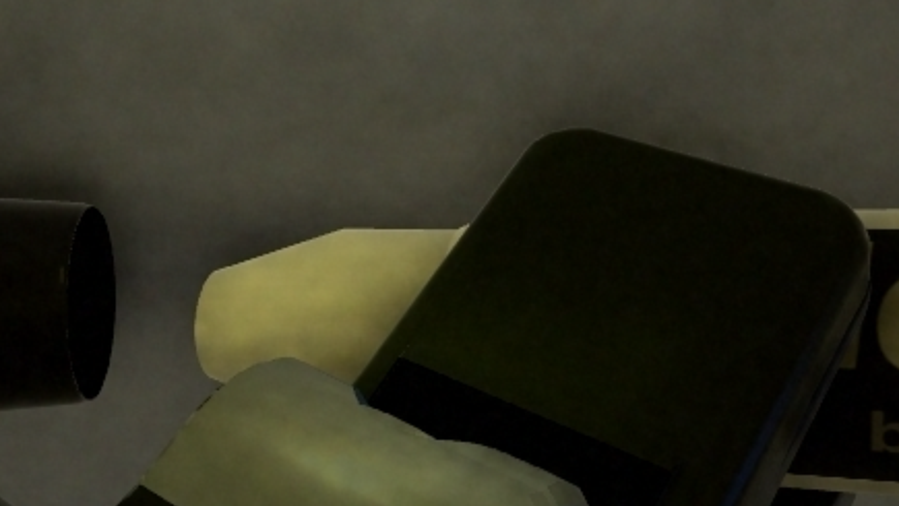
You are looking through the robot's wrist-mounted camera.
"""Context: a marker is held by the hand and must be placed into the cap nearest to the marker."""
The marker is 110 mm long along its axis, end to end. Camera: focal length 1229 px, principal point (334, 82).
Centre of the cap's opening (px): (88, 301)
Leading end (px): (218, 323)
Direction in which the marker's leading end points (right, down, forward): [-0.94, 0.03, 0.33]
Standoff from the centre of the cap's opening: 9.9 mm
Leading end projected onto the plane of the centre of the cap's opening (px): (87, 326)
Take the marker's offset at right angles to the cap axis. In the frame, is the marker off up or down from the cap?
down
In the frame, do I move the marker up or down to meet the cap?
up
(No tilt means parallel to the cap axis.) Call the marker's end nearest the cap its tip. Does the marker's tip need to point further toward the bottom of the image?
Yes
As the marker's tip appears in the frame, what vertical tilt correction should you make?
Tip tilted down
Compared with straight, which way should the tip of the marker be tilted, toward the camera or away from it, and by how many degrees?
Toward the camera, 16°
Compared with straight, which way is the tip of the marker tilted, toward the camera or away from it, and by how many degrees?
Away from the camera, 16°
